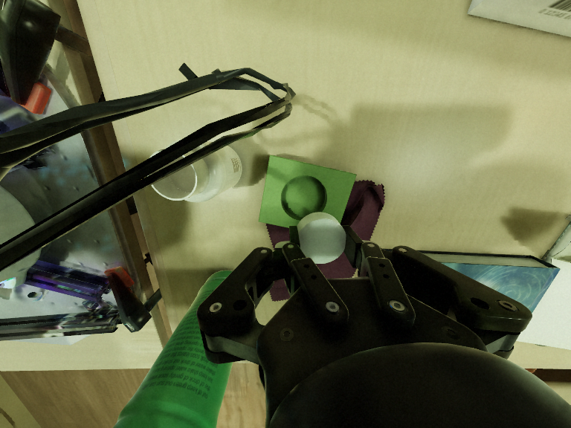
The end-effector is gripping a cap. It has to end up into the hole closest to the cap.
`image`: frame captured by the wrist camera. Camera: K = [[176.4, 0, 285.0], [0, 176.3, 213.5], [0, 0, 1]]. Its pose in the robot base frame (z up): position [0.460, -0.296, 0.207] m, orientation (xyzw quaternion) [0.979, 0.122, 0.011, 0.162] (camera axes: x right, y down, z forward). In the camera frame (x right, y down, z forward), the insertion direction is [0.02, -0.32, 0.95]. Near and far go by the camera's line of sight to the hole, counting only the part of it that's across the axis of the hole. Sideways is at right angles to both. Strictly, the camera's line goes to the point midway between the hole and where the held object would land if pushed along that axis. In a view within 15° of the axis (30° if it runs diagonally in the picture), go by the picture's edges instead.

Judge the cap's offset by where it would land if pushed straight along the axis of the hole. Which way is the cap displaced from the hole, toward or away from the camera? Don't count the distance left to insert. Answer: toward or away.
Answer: away
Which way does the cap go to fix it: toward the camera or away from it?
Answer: Toward the camera, 31.7 mm.
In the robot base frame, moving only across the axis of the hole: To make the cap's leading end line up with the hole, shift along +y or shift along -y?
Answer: +y
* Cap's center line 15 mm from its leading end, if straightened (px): (320, 240)
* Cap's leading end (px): (318, 233)
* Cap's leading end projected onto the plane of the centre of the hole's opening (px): (314, 225)
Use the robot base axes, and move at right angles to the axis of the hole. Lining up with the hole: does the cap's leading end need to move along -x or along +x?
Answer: -x
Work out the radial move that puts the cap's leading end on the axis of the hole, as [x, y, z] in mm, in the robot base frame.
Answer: [-19.6, 25.0, 0.0]
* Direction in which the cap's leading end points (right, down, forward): [0.00, -0.32, 0.95]
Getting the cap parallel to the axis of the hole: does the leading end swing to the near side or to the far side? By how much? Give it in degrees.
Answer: 0 degrees
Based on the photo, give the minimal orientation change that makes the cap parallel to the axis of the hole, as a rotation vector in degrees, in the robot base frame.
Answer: [0, -1, 0]
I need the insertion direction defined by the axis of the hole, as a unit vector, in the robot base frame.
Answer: [0.00, 0.00, -1.00]
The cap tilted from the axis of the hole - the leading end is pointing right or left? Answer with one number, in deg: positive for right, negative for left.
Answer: -1
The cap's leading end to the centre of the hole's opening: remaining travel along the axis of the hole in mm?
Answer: Hard to tell from nearly end-on: about 6 to 26 mm. A side view would help.
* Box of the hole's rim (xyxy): [280, 175, 327, 220]
